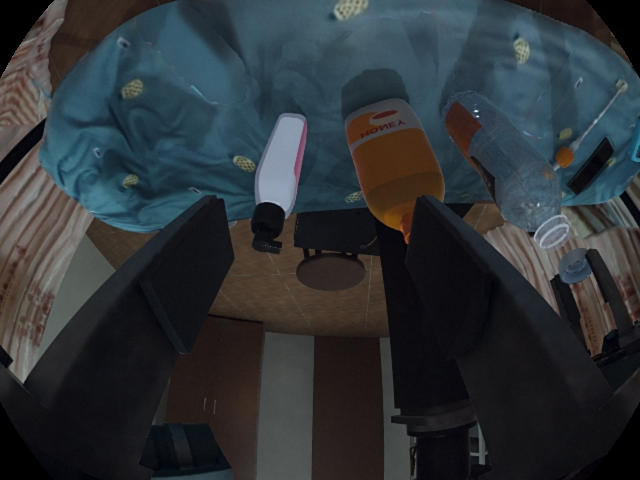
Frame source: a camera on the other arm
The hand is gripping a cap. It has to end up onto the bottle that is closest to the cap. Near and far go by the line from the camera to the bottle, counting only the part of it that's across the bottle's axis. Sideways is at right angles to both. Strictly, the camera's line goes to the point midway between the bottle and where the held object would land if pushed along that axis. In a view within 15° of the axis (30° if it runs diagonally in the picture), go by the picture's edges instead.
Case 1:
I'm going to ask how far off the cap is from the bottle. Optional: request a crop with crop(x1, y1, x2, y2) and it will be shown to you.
crop(510, 190, 610, 290)
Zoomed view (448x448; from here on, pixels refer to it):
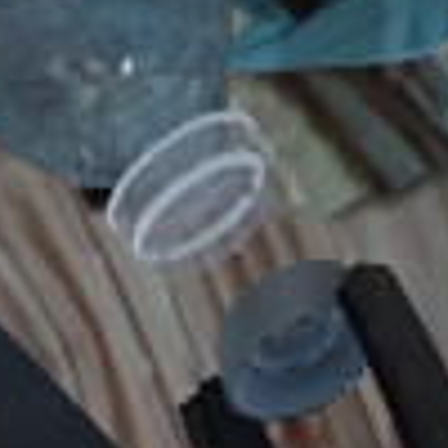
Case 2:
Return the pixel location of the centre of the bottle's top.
(214, 237)
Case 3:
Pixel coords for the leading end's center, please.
(286, 317)
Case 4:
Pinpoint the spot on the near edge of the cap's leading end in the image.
(268, 270)
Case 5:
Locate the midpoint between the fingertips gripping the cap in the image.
(288, 342)
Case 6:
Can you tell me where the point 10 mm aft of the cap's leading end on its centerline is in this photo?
(301, 360)
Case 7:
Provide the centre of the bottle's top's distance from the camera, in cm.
25.4 cm
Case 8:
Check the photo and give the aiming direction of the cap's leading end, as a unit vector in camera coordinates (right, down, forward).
[0.31, -0.73, 0.61]
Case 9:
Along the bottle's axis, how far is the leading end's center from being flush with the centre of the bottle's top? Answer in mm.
23.4 mm
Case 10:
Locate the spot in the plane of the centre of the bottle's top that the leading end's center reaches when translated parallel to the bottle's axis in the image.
(236, 215)
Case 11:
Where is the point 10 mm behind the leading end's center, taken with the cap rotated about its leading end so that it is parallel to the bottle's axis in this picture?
(307, 363)
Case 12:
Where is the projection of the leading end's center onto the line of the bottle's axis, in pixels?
(262, 337)
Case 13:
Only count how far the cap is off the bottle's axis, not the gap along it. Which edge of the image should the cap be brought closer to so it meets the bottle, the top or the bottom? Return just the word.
bottom
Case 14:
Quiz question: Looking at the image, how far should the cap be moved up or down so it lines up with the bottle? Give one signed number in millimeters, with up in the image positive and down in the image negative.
-6.6 mm
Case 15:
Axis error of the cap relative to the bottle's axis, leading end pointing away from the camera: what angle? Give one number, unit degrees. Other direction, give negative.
17
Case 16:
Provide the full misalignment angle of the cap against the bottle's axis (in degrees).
18
